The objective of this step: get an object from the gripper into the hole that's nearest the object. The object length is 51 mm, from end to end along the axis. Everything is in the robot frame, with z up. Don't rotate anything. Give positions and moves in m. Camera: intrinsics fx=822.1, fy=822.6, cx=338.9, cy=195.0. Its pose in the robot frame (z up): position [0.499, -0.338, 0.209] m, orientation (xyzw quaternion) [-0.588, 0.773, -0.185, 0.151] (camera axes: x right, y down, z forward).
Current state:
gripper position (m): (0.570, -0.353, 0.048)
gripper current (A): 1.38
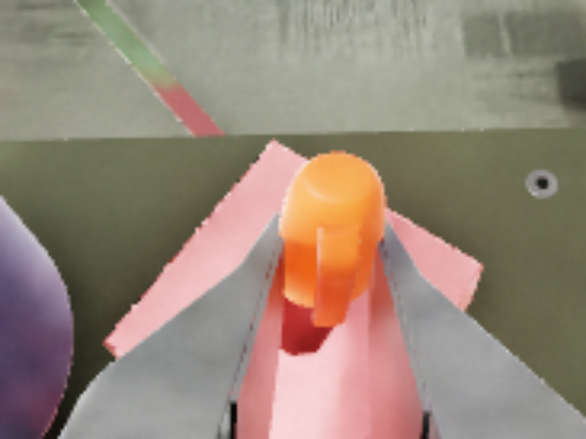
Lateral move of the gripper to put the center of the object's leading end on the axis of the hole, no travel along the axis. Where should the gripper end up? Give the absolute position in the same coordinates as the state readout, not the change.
(0.569, -0.346, 0.048)
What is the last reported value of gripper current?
1.38 A
